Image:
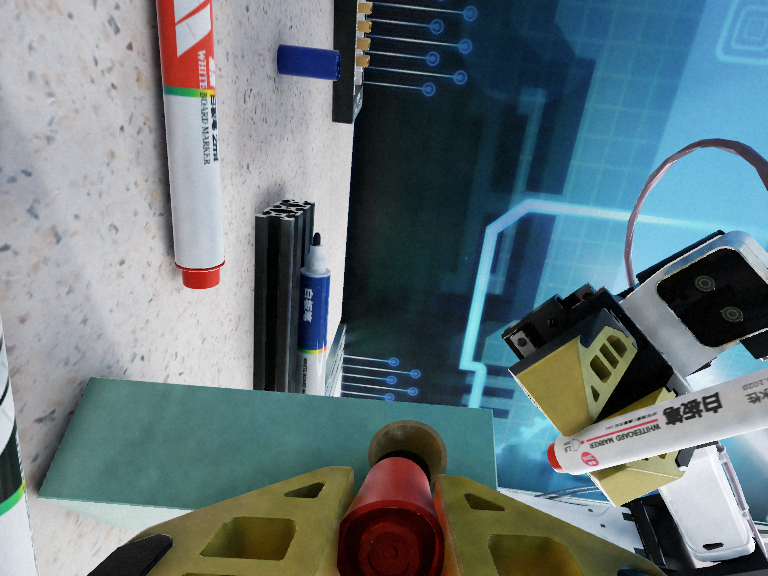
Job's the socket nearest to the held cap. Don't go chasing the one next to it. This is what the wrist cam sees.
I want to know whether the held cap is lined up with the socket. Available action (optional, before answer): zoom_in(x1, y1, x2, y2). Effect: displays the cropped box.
zoom_in(220, 216, 580, 576)
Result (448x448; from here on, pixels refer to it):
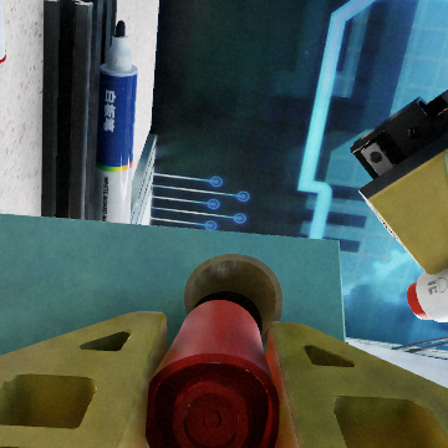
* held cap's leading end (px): [219, 342]
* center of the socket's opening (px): [234, 300]
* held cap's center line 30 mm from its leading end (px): [213, 401]
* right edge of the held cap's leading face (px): [261, 343]
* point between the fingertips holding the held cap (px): [213, 347]
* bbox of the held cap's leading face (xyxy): [178, 299, 261, 385]
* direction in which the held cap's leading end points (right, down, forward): [0.05, 0.15, 0.99]
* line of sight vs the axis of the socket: 16°
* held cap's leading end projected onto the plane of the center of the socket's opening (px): [218, 347]
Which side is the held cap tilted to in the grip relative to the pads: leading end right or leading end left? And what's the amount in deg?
right, 1°
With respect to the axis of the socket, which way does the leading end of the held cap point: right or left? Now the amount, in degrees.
right, 5°
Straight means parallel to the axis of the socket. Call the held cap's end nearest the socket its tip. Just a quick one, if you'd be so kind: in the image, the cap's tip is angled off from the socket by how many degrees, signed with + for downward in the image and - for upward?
-26°
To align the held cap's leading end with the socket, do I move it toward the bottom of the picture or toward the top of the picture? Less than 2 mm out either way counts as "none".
up
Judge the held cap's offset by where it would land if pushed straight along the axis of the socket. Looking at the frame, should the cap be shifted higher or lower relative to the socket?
Higher
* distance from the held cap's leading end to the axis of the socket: 10 mm
